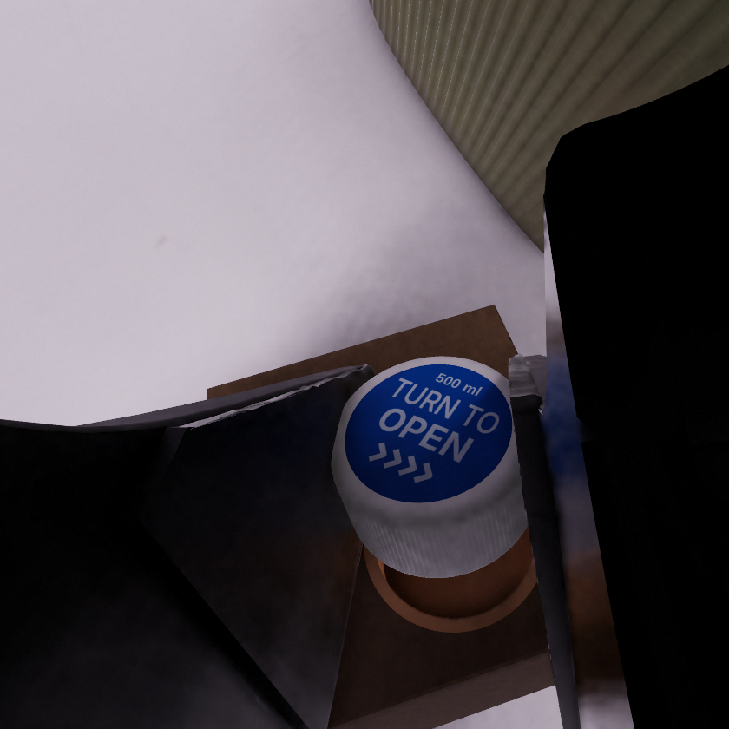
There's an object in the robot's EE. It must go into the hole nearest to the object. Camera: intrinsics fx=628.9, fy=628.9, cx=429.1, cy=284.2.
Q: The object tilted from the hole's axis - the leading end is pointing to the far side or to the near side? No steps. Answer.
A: near side

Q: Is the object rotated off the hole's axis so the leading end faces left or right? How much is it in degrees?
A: 0°

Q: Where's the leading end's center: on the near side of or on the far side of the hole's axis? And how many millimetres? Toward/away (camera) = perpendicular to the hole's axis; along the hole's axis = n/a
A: near side, 5.0 mm

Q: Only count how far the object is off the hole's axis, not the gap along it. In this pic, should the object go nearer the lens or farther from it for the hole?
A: Farther

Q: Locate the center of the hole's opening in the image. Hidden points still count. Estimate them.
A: (454, 531)

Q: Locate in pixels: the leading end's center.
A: (442, 484)

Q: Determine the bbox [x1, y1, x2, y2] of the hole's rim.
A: [375, 458, 535, 618]

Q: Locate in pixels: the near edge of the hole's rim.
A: (475, 615)

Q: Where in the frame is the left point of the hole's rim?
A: (375, 552)

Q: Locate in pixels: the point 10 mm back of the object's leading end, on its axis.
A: (432, 446)

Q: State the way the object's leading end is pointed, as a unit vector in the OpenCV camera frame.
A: [0.16, 0.77, 0.62]

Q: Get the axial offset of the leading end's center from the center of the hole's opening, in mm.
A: 30.0 mm

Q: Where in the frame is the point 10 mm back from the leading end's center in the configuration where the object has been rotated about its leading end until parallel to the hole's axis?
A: (434, 453)

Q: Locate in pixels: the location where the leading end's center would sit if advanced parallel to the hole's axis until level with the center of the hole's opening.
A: (460, 555)
